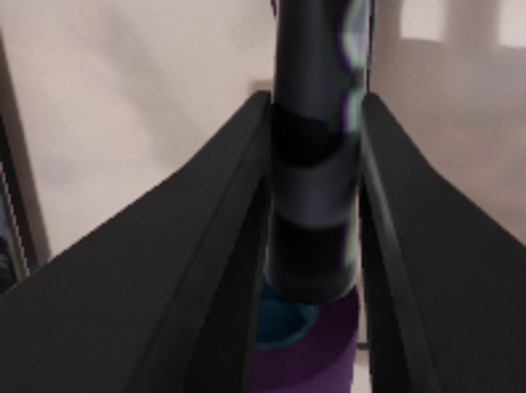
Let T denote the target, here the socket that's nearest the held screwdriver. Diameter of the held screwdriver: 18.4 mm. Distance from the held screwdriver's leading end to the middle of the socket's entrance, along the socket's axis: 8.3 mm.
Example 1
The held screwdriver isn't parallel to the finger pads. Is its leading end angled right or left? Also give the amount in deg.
2.3 degrees left
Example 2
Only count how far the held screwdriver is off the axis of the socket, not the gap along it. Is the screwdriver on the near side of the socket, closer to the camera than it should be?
Yes
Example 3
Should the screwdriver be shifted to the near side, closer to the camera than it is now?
No
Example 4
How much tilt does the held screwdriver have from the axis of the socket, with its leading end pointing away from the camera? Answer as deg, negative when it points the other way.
-7.4
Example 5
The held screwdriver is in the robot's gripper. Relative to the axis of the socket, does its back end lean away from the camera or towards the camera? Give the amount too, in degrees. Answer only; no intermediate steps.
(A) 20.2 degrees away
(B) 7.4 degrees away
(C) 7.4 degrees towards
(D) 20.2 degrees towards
B
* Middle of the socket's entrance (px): (267, 299)
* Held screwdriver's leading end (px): (311, 275)
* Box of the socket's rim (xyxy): [219, 261, 313, 342]
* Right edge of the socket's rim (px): (314, 299)
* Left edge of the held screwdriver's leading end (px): (264, 274)
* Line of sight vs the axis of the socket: 38.6 degrees
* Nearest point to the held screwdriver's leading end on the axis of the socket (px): (267, 270)
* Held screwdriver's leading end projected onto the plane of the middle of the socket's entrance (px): (309, 303)
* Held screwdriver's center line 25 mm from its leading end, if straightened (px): (316, 178)
